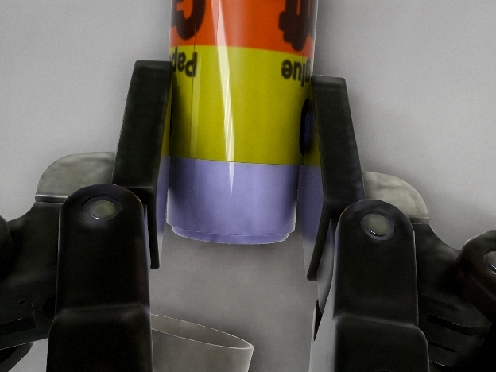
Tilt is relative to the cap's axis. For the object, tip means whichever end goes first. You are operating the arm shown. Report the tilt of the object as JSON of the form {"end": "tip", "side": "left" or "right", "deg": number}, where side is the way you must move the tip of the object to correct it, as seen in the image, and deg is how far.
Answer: {"end": "tip", "side": "left", "deg": 12}

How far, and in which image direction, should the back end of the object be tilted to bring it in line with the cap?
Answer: 12° to the right

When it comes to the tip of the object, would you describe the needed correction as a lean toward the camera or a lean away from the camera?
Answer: Toward

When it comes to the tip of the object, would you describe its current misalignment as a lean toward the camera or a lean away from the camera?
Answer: Away

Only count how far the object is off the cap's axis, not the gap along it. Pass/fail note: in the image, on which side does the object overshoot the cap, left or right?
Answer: Right

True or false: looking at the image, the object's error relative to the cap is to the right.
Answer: True
